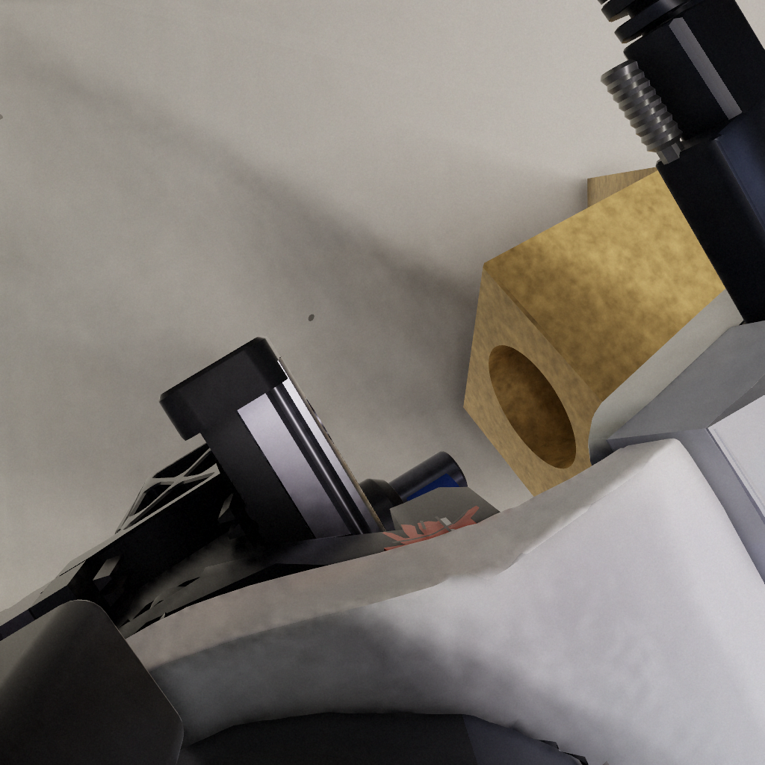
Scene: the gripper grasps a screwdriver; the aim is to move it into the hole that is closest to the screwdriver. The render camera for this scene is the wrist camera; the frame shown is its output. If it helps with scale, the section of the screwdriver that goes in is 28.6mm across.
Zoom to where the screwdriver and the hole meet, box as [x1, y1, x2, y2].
[430, 290, 700, 560]
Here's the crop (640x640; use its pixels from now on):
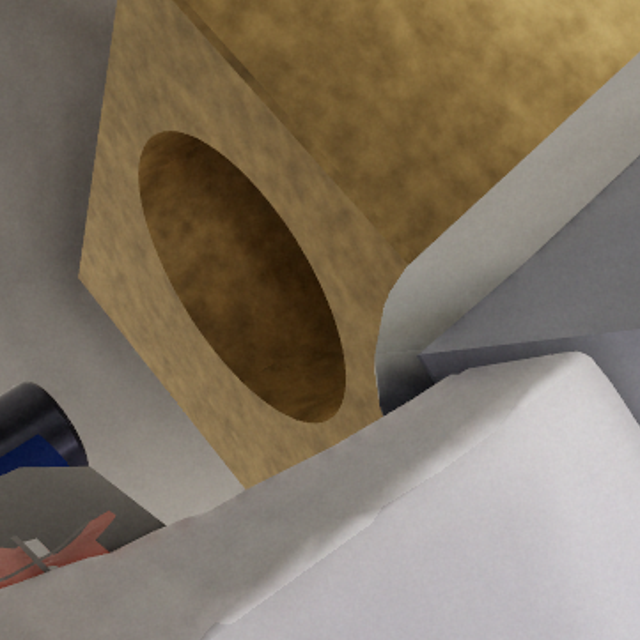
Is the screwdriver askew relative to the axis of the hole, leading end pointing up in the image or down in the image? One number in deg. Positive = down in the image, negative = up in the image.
-1
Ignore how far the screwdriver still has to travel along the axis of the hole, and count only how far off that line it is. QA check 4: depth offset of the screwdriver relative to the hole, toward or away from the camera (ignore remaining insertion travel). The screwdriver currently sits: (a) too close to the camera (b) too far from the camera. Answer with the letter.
b
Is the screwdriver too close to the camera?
No.
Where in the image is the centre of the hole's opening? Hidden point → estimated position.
(237, 278)
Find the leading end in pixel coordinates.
(56, 428)
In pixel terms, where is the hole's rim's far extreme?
(185, 311)
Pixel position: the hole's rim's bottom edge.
(327, 422)
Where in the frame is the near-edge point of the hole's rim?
(297, 240)
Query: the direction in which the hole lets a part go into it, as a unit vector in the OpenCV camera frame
[0.84, -0.47, 0.26]
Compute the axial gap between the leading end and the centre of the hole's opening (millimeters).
21.8
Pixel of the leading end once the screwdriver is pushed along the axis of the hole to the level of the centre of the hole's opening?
(249, 311)
